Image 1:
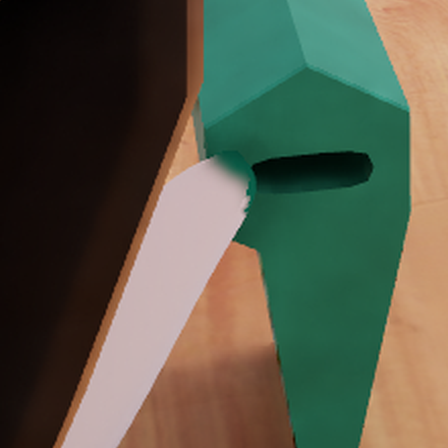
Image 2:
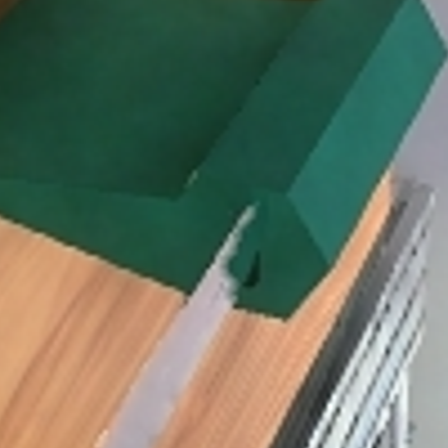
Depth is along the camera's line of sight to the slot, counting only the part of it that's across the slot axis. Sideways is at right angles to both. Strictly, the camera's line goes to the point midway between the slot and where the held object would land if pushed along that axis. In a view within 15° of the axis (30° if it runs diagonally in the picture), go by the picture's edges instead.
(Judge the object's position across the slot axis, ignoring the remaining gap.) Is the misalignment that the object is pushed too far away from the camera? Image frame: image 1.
No
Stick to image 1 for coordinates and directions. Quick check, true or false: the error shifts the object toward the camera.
True
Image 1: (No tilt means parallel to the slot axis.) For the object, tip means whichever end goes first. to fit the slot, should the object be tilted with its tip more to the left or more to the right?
left
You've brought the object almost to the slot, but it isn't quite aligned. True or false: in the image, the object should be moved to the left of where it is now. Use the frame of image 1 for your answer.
False
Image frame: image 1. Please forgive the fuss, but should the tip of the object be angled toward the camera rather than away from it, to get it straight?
Yes
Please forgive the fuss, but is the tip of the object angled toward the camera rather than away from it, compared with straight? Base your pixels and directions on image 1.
No
